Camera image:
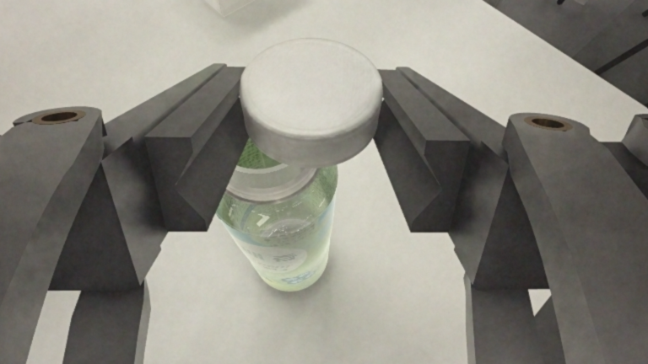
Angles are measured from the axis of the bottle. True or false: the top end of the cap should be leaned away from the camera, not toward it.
False
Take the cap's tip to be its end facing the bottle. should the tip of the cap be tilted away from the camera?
yes
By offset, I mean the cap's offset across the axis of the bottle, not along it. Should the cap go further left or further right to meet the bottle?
left
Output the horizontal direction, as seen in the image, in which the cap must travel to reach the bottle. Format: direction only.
left
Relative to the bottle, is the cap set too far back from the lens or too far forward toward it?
Too far forward toward the lens, 3 mm.
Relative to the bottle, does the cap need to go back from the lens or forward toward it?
Back from the lens, 3 mm.
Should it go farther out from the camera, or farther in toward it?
Farther out from the camera, 3 mm.
